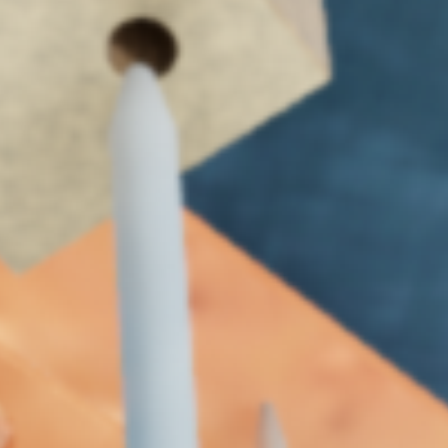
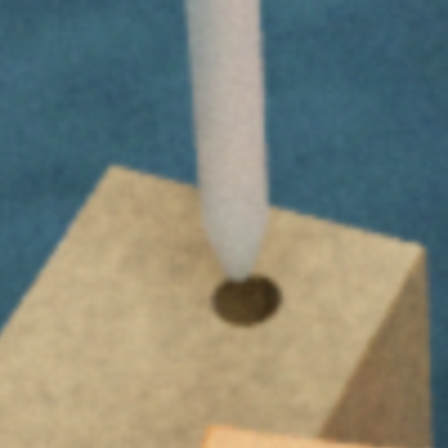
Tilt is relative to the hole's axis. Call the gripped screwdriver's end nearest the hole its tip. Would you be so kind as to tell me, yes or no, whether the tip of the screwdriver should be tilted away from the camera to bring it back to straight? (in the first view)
Yes
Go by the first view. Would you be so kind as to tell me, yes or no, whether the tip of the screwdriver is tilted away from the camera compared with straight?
No
